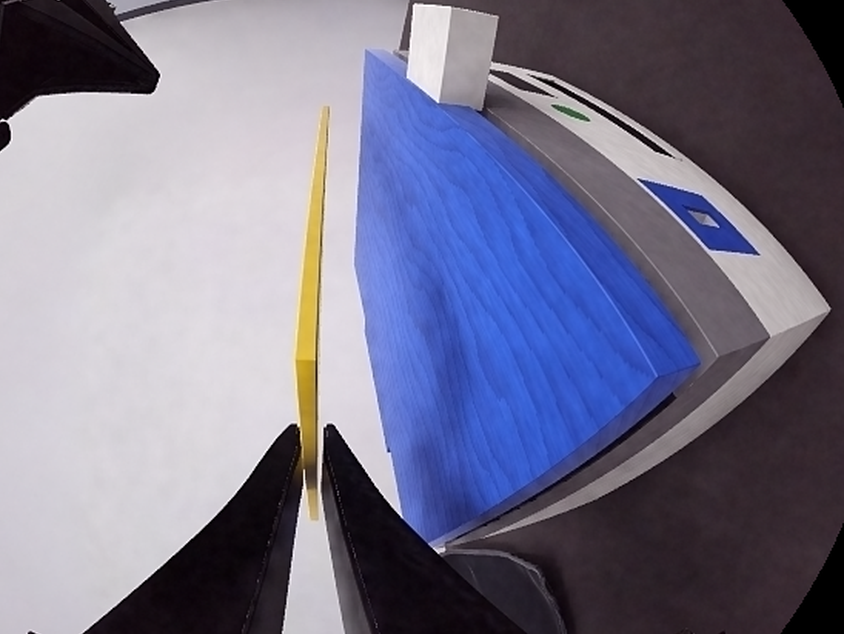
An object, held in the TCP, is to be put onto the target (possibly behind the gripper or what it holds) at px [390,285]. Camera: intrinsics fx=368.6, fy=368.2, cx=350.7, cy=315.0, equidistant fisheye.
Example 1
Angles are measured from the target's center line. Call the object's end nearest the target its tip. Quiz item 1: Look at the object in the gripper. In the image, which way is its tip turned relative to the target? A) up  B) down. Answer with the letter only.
B
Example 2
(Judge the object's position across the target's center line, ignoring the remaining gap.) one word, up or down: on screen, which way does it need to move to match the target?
up
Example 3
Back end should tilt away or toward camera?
toward
